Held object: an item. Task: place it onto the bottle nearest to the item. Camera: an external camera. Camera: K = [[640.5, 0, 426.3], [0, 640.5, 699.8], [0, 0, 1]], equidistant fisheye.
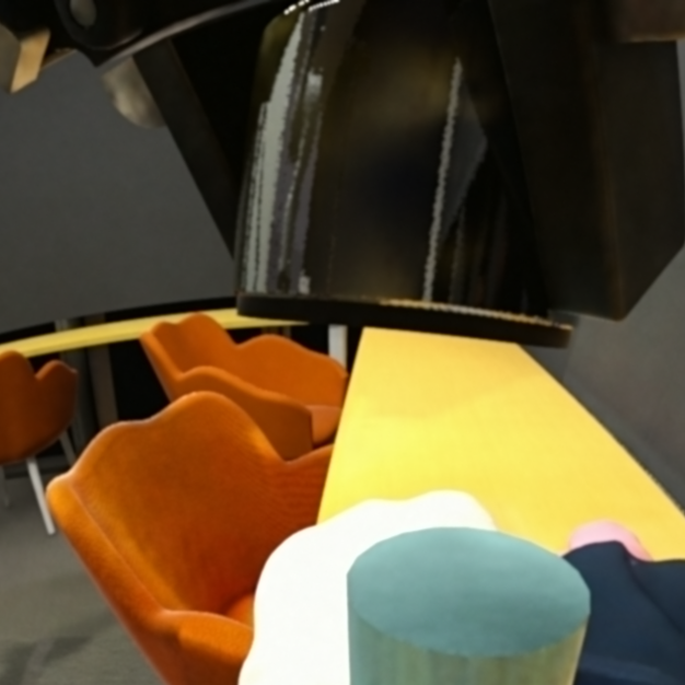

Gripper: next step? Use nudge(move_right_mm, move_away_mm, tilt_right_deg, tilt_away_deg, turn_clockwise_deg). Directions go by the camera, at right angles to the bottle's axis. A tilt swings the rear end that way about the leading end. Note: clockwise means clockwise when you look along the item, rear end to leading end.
nudge(9.5, -1.1, -5, -4, 0)
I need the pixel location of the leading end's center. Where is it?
[403, 324]
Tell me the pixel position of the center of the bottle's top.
[469, 579]
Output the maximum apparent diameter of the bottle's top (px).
247 px
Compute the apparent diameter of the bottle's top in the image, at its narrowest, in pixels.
125 px
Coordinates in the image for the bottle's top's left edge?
[344, 572]
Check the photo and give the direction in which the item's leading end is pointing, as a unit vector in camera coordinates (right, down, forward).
[-0.13, 0.79, 0.60]
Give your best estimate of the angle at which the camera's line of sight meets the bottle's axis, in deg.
60°
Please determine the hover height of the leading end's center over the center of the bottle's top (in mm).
32.0 mm
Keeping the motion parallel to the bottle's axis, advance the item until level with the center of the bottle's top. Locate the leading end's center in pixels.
[396, 570]
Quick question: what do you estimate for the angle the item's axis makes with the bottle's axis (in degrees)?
6°
